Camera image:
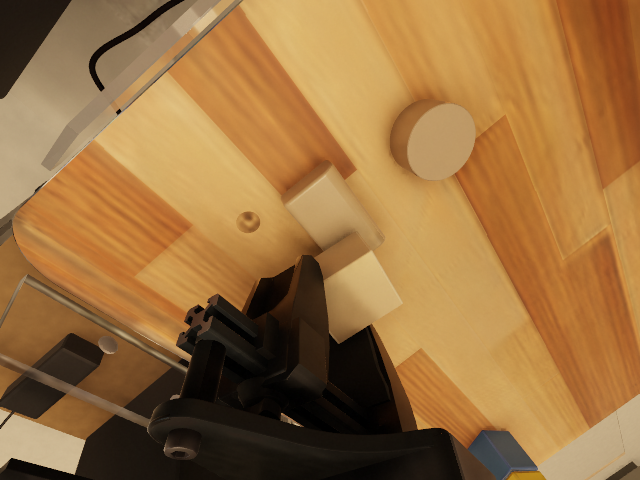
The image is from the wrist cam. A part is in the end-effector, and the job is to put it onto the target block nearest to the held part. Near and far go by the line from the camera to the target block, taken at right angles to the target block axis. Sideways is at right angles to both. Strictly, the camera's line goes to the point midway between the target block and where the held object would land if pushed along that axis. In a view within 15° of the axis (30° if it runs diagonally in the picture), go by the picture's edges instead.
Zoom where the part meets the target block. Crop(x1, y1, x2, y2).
crop(170, 120, 490, 440)
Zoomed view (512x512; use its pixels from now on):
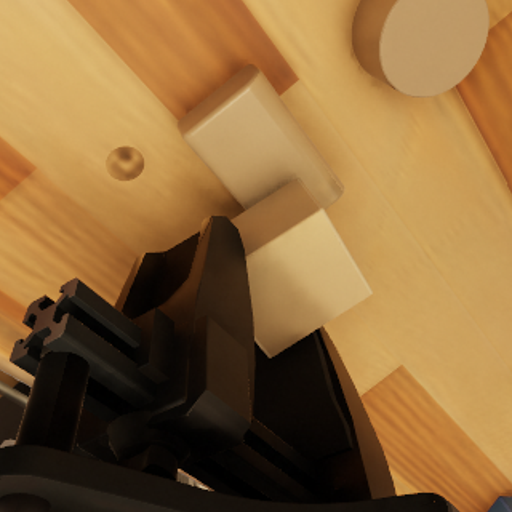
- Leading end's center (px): (272, 248)
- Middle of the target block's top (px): (269, 169)
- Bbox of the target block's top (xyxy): [181, 75, 346, 248]
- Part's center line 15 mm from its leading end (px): (292, 284)
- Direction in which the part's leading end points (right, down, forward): [-0.25, -0.45, 0.86]
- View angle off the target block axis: 31°
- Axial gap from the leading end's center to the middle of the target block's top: 0.21 cm
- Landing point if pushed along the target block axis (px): (269, 243)
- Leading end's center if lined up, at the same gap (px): (272, 173)
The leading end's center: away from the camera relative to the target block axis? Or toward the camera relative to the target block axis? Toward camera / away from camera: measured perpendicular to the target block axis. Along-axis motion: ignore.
Away
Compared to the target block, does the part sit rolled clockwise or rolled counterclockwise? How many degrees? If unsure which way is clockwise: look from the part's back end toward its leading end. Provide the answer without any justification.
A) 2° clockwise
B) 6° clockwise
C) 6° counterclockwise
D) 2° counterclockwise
B
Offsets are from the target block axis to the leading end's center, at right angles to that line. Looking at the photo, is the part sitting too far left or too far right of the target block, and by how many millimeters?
Too far left, 10.0 mm
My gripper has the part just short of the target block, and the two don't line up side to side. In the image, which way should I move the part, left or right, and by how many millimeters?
Right, 10.0 mm
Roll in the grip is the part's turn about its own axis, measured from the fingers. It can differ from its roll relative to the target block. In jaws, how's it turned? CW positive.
+6°
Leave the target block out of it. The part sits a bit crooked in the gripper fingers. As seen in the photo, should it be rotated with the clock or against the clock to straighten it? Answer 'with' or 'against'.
against
